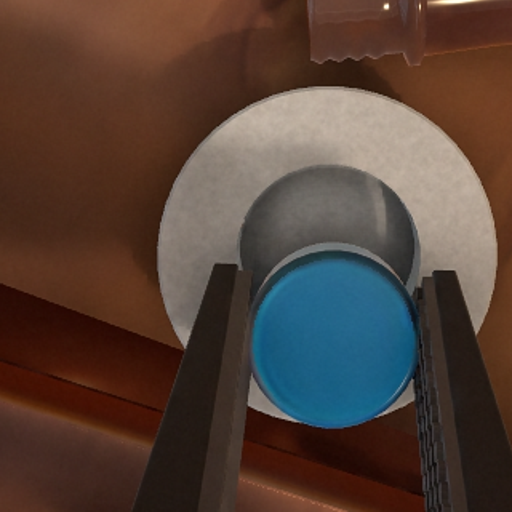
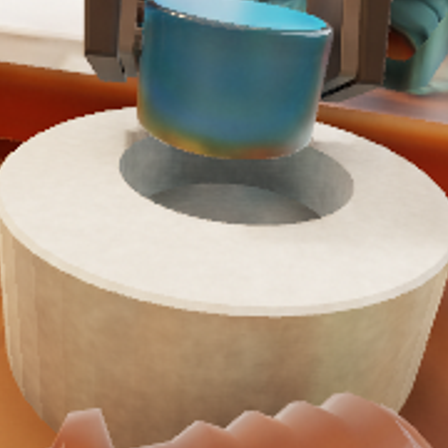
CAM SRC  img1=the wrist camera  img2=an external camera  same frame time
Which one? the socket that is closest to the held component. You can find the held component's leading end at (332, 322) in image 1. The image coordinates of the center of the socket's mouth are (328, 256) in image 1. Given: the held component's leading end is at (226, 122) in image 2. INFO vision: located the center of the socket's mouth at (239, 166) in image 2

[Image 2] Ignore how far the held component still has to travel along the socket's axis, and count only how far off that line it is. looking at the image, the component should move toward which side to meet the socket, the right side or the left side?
the right side
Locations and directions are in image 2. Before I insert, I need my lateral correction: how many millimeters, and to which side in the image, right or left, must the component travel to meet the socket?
3.2 mm, right
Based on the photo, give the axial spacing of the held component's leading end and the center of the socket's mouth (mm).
3.2
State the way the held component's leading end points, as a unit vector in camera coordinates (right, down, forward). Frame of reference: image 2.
[-0.16, 0.90, 0.40]
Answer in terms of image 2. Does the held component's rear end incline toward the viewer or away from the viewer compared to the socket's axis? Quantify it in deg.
3° toward
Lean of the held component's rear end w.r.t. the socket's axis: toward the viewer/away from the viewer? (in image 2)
toward
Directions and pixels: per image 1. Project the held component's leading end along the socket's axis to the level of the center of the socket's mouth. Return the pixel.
(332, 319)
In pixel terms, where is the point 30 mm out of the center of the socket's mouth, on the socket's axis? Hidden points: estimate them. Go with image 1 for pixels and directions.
(331, 282)
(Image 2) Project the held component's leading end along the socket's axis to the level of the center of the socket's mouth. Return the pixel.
(224, 138)
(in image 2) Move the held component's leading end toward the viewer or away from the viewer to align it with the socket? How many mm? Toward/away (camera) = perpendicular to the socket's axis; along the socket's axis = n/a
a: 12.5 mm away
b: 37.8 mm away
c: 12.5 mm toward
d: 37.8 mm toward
c
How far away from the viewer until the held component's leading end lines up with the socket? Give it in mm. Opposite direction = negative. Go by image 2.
-12.5
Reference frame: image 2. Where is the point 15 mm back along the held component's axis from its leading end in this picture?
(236, 42)
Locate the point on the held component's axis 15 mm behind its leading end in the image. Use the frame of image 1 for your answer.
(333, 334)
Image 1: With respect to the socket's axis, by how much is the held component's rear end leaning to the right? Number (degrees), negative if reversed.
-1
